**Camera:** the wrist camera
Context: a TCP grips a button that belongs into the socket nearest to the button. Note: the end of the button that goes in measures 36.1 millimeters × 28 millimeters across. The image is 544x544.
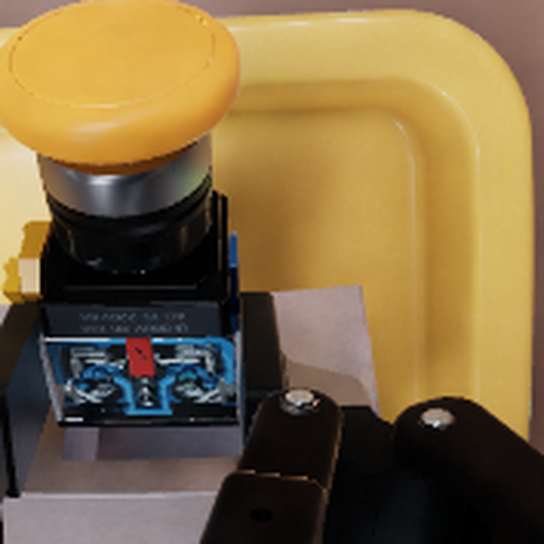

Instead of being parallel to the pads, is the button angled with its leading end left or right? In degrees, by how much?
Right, 2 degrees

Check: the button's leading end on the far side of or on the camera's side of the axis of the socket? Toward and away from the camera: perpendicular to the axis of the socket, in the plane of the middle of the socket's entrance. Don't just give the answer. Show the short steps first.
Leading end at (153, 373), socket at (156, 401)
Gap along the axis ≈ 15.8 mm
Pushed straight in, it lands at (164, 415)
Its miss has a component of 16.4 px towards the camera
Scale that way ≈ 3.63 px/mm
Offset = 16.4 / 3.63 = 4.5 mm
Answer: Camera's side

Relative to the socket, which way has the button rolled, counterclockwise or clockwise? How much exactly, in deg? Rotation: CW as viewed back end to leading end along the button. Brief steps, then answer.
Across its leading end, its midline runs from (66, 373) to (242, 370)
Matched to the socket, that would run from (66, 371) to (242, 372)
So it's rolled about 1° counterclockwise
Answer: Counterclockwise, 1 degree

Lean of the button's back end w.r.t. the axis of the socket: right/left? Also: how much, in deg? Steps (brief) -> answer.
Leading end at (153, 373)
50 mm back along its center line: (128, 186)
If it were straight, that would be at (108, 191)
The difference has a component of 20.8 px right
At about 5.97 px/mm, that's 20.8 / 5.97 = 3.5 mm
Its back end leans asin(3.5 / 50) = 4° that way, so its leading end points left
Answer: Right, 4 degrees
